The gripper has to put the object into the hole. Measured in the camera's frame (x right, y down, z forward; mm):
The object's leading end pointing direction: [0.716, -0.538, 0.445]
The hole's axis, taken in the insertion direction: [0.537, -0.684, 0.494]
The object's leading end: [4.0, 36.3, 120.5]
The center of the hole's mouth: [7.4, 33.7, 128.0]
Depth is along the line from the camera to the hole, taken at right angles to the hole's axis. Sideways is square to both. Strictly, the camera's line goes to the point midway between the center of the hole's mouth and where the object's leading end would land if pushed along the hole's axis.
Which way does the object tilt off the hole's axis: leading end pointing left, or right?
right
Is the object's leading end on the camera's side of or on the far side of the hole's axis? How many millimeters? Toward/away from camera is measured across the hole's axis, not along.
5 mm to the camera's side
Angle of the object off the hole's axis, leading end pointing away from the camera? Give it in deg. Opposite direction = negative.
1
